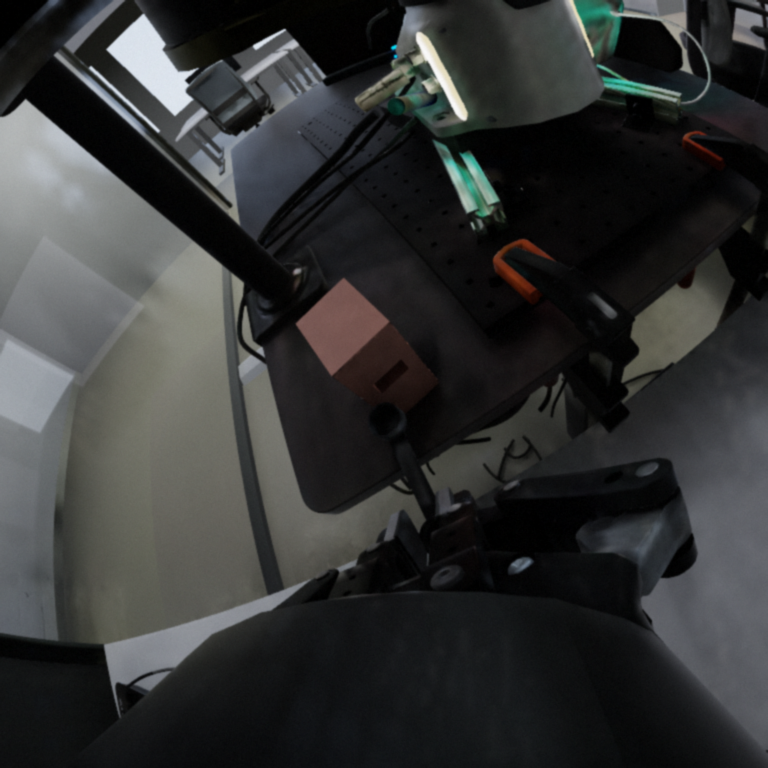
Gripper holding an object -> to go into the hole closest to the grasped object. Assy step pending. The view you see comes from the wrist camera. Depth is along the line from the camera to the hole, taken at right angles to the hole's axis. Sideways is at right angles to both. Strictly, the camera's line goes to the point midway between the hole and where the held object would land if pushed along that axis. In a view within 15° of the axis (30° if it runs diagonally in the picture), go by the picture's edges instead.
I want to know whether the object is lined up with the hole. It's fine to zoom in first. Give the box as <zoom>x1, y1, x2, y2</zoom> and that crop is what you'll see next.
<zoom>290, 300, 510, 520</zoom>
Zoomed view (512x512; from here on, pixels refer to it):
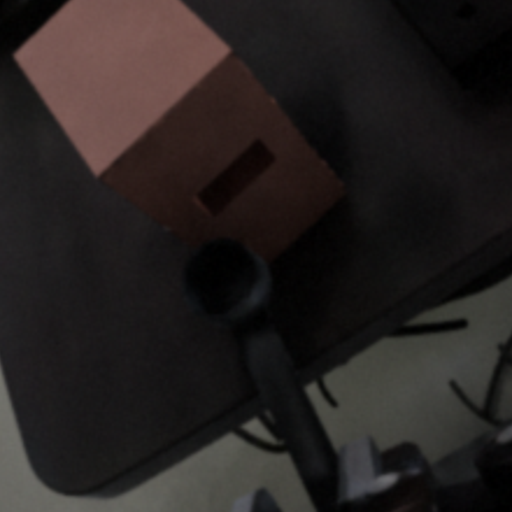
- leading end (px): x=209, y=250
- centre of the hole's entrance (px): x=235, y=178
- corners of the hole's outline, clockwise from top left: x=191, y=199, x=258, y=137, x=277, y=158, x=213, y=218
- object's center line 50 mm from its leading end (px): x=304, y=443
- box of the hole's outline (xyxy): [191, 137, 277, 218]
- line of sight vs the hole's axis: 53°
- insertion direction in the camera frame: [-0.51, -0.61, 0.60]
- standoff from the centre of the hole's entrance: 8.0 mm
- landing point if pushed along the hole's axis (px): x=192, y=227

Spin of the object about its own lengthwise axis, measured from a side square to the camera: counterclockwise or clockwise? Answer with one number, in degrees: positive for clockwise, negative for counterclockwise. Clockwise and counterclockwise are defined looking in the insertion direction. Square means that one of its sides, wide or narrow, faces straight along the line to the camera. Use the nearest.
-17

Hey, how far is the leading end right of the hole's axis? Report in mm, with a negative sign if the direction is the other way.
-14.8

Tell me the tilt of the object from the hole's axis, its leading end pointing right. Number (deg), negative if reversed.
11

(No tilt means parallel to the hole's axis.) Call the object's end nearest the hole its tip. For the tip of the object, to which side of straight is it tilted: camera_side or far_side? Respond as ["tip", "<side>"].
["tip", "camera_side"]

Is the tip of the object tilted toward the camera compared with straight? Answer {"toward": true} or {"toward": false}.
{"toward": true}

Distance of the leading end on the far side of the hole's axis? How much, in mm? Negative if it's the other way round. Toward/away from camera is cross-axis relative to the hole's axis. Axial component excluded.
4.1
